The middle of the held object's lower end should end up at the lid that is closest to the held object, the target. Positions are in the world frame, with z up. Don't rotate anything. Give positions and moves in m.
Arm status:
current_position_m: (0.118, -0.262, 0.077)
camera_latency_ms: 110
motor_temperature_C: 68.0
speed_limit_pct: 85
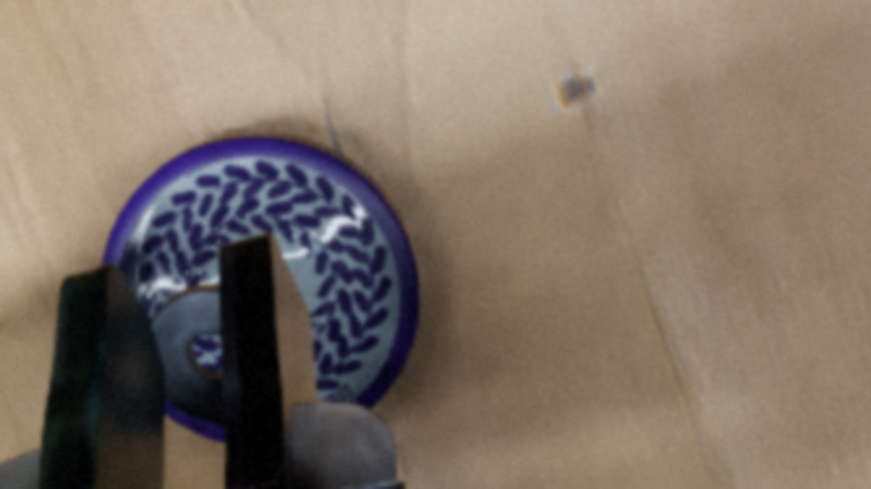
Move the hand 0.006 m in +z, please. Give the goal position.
(0.118, -0.262, 0.083)
